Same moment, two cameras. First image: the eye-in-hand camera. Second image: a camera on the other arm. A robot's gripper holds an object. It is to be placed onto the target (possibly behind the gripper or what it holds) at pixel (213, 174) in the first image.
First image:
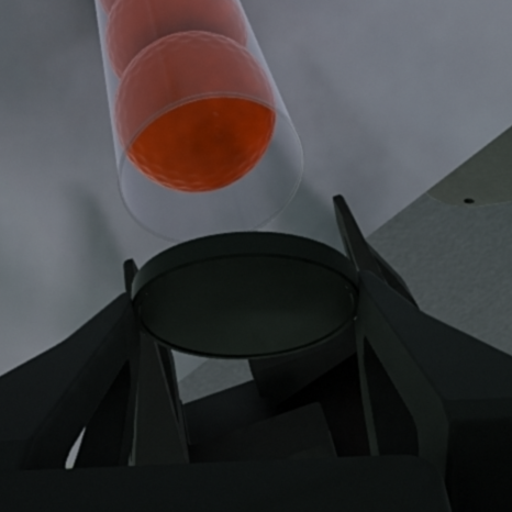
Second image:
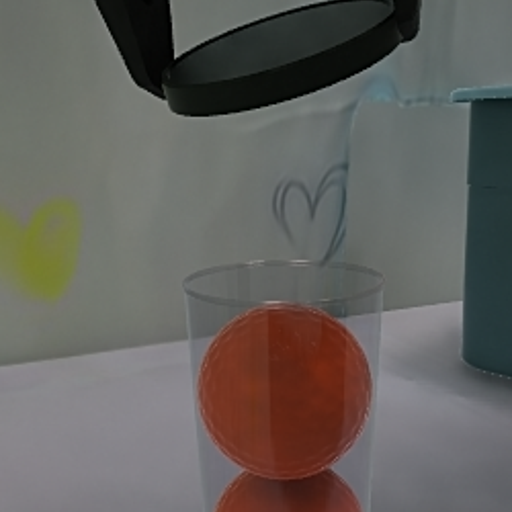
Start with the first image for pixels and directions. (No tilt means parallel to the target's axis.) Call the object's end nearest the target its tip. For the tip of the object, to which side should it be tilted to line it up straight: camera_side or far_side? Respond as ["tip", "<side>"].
["tip", "far_side"]

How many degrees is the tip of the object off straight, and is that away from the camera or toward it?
16.3°, toward the camera

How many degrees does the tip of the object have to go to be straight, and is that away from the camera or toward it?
16.3°, away from the camera

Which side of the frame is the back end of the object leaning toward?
Left

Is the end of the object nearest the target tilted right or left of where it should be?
right
